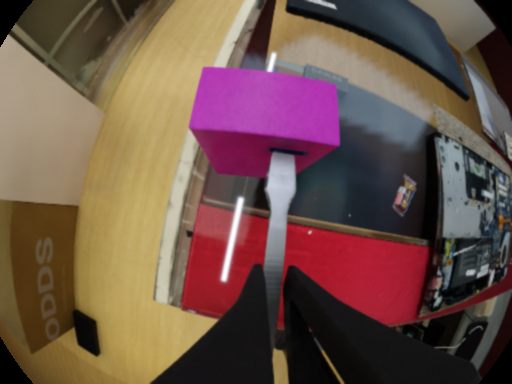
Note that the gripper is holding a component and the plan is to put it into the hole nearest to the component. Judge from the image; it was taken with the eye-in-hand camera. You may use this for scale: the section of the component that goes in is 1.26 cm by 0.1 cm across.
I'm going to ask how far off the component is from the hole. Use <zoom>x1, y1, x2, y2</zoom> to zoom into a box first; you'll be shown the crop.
<zoom>190, 100, 360, 270</zoom>
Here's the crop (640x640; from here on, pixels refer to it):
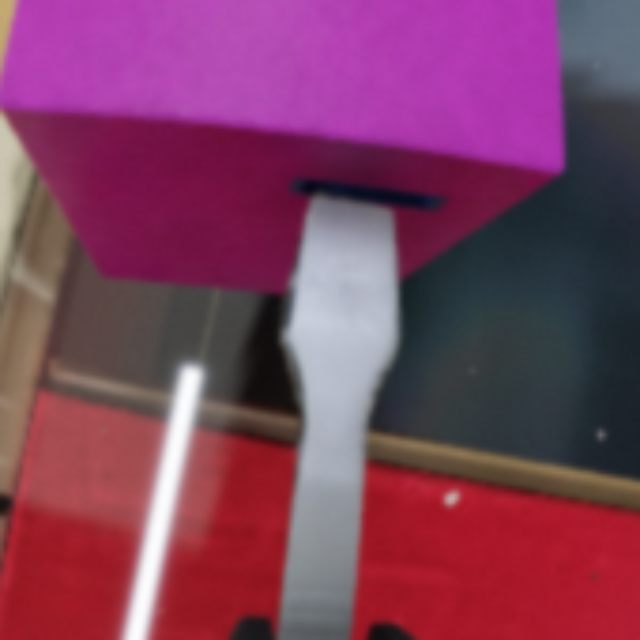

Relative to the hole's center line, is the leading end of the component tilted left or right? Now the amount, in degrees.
0°

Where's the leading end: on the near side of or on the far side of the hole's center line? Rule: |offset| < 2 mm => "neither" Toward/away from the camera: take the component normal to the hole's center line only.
Near side

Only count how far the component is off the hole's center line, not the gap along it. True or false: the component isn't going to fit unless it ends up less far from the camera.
False

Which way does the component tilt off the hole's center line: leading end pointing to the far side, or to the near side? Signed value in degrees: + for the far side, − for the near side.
1

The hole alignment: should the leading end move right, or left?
Right

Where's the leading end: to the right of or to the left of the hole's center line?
Left

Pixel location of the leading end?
(352, 195)

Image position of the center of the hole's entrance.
(368, 194)

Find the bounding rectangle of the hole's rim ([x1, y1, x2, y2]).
[299, 179, 439, 209]

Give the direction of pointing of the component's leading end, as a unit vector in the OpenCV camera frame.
[0.09, -0.99, 0.11]

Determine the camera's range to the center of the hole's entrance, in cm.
9.8 cm

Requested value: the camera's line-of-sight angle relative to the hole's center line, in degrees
72

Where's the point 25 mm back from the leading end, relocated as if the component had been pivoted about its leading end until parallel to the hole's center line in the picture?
(337, 406)

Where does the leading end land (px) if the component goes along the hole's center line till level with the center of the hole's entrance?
(353, 177)
